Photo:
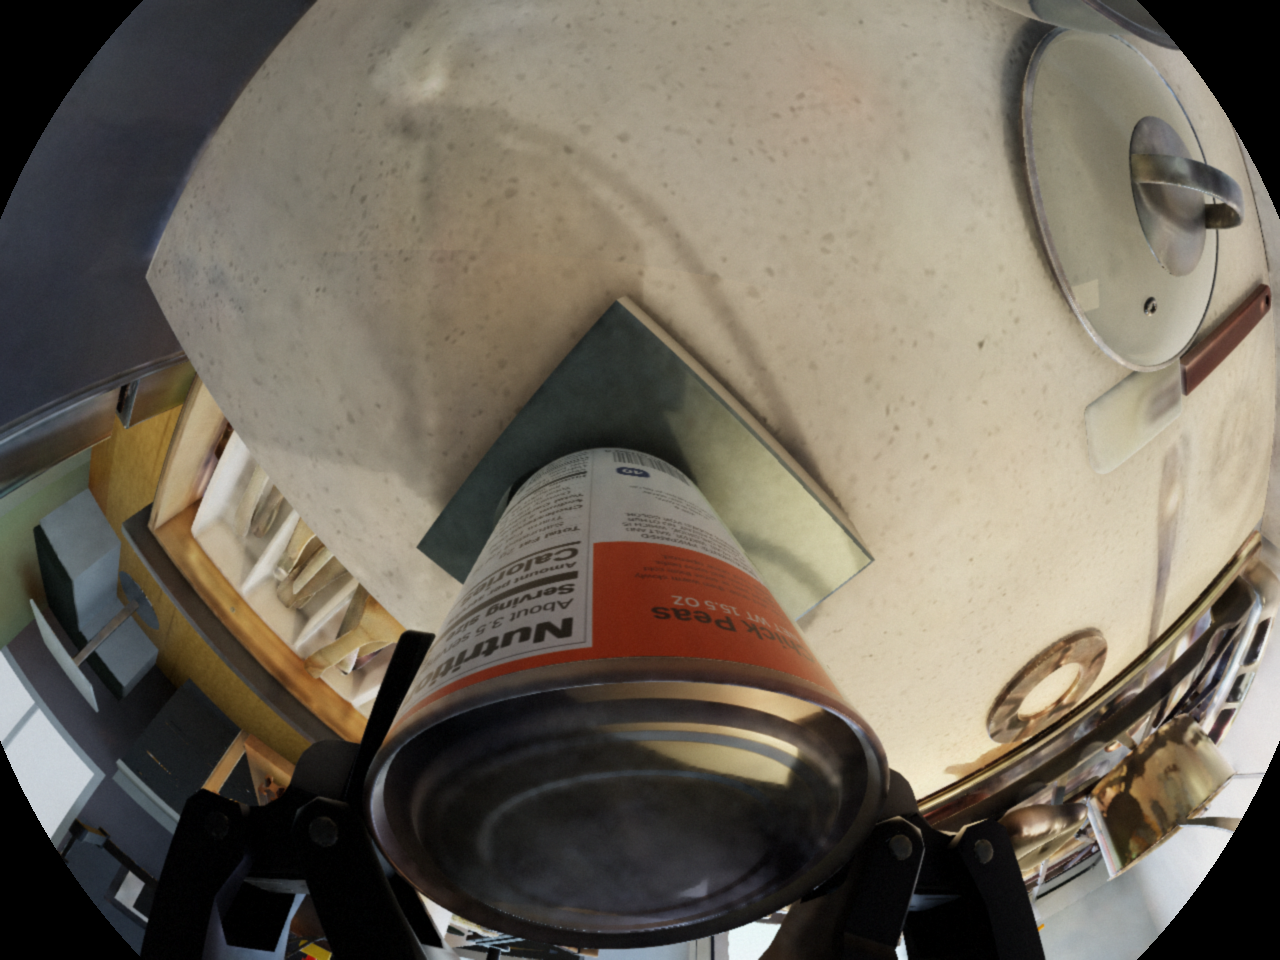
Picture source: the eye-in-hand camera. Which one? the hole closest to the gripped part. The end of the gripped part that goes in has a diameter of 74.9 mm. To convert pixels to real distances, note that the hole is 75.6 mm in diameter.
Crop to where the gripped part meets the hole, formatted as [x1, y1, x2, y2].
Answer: [280, 190, 1050, 960]
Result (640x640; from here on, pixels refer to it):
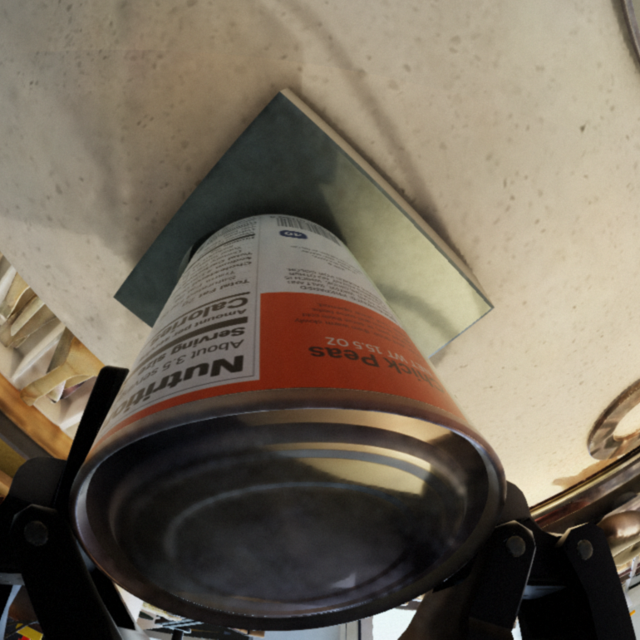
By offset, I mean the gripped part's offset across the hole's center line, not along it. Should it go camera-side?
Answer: No.
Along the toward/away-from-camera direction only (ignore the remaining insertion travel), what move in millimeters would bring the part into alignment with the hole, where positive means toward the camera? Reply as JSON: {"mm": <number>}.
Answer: {"mm": -7.4}
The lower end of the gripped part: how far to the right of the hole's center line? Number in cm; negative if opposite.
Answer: 0.60
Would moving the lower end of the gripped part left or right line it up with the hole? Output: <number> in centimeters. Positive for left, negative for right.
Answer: 0.60
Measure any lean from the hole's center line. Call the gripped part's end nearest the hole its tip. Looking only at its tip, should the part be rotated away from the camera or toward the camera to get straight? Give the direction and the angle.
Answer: Toward the camera, 12°
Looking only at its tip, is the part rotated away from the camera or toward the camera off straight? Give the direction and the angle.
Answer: Away from the camera, 12°
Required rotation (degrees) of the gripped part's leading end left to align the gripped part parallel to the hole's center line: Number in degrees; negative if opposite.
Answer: -6
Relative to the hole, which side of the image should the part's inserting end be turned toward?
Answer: Right
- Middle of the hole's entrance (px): (259,302)
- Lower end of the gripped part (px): (273,304)
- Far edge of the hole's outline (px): (244,363)
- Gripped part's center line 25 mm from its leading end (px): (275,333)
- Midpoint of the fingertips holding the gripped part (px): (281,379)
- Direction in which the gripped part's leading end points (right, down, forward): [-0.09, -0.25, 0.96]
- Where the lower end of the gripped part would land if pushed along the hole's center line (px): (276,292)
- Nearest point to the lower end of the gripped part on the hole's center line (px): (255,315)
